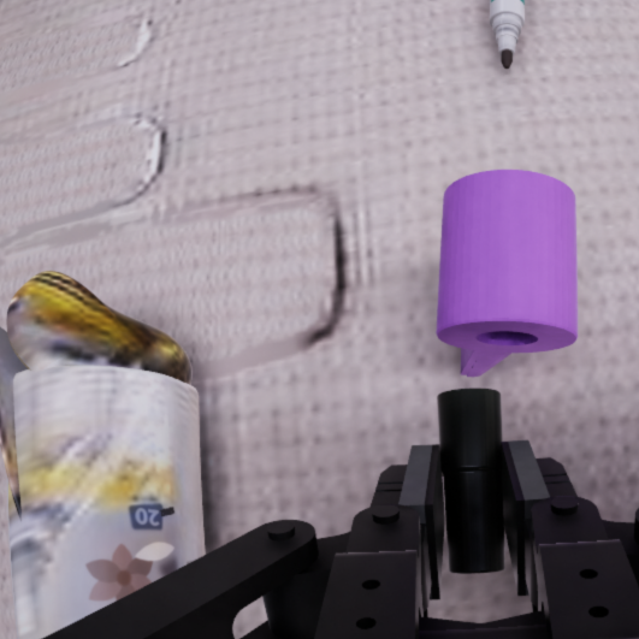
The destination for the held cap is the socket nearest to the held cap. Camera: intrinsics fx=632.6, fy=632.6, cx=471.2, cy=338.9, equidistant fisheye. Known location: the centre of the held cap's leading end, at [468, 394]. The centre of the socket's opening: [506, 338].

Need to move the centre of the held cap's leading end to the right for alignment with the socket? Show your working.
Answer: Leading end at [468, 394], socket at [506, 338]
Gap along the axis ≈ 16.2 mm
Pushed straight in, it lands at [471, 331]
Its miss has a component of 36.1 px to the left
Scale that way ≈ 3.85 px/mm
Offset = 36.1 / 3.85 = 9.4 mm
Answer: yes

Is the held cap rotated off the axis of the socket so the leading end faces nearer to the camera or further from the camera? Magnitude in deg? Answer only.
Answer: further, 3°

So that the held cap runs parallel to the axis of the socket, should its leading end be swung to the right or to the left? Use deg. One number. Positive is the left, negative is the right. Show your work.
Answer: Leading end at [468, 394]
30 mm back along its center line: [474, 515]
If it were straight, that would be at [464, 515]
The difference has a component of 10.5 px to the right
At about 4.12 px/mm, that's 10.5 / 4.12 = 2.5 mm
Its rear end leans asin(2.5 / 30) = 5° that way, so its leading end points to the left
Answer: -5

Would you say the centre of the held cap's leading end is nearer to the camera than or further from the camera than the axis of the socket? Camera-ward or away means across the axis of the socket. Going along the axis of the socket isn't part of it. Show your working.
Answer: Leading end at [468, 394], socket at [506, 338]
Gap along the axis ≈ 16.2 mm
Pushed straight in, it lands at [471, 331]
Its miss has a component of 6.5 px nearer to the camera
Scale that way ≈ 0.89 px/mm
Offset = 6.5 / 0.89 = 7.3 mm
Answer: nearer
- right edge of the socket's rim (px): [538, 339]
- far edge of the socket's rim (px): [505, 345]
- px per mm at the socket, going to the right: 3.8
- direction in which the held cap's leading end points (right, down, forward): [-0.05, -0.96, 0.28]
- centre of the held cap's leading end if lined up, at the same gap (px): [505, 399]
